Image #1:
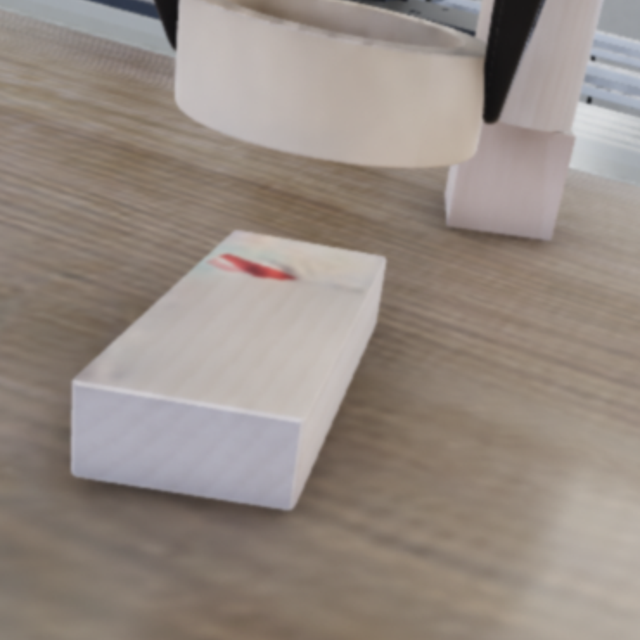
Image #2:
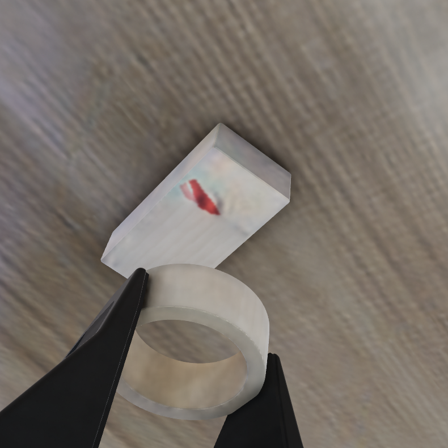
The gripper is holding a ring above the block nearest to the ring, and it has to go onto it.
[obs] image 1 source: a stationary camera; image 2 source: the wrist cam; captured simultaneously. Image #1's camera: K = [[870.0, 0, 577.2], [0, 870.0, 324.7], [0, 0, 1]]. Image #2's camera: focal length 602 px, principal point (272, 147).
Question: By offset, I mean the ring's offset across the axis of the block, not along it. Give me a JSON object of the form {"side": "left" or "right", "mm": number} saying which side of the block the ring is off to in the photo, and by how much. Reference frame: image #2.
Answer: {"side": "right", "mm": 7.4}

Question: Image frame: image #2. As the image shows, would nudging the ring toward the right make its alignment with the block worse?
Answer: Yes

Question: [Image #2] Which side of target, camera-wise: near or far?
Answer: Far.

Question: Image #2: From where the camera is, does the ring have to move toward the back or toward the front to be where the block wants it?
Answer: front

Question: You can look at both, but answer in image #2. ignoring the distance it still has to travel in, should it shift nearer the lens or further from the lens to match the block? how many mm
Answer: nearer the lens, 3.2 mm
